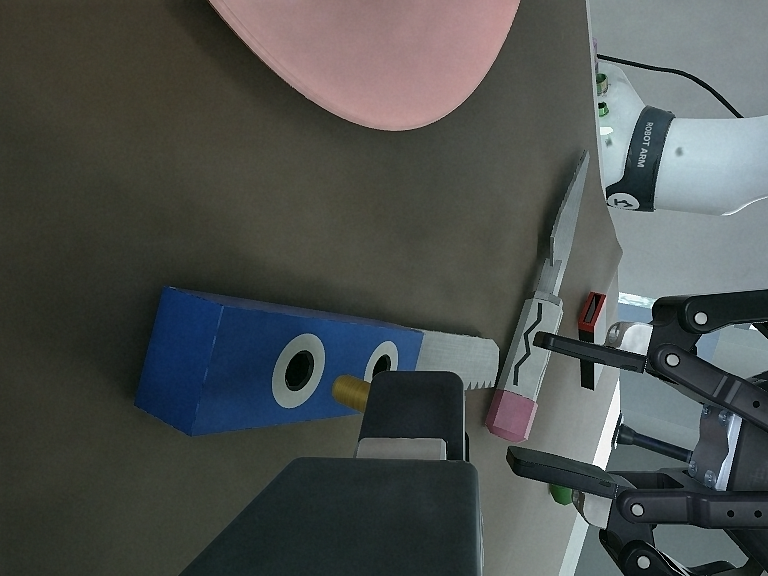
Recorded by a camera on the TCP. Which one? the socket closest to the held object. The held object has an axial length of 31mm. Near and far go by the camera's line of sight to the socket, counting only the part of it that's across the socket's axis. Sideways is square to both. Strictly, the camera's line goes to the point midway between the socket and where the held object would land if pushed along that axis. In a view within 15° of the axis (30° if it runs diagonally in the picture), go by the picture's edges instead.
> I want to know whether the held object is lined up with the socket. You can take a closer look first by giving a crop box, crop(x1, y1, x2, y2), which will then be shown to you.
crop(240, 300, 380, 440)
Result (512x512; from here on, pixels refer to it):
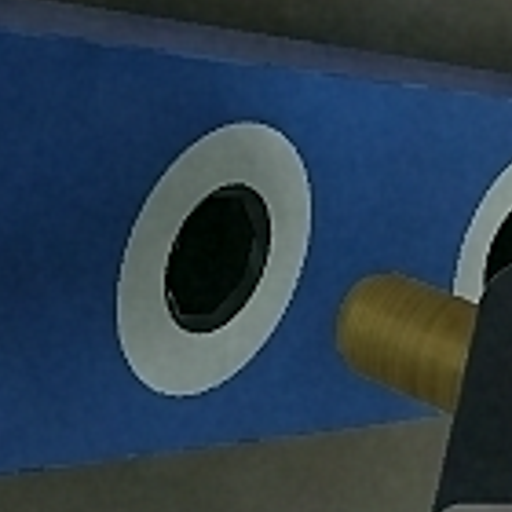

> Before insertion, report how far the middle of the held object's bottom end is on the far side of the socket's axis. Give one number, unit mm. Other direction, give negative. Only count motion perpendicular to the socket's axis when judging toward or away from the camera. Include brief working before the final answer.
Leading end at [359, 315], socket at [219, 257]
Gap along the axis ≈ 9.4 mm
Pushed straight in, it lands at [264, 278]
Its miss has a component of 49.7 px away from the camera
Scale that way ≈ 7.89 px/mm
Offset = 49.7 / 7.89 = 6.3 mm
Answer: +6.3

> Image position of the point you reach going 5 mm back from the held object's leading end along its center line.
[411, 337]

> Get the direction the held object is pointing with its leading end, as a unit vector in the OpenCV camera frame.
[-0.82, -0.22, 0.53]

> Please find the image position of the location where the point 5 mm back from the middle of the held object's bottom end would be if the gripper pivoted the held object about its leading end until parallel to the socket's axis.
[412, 335]
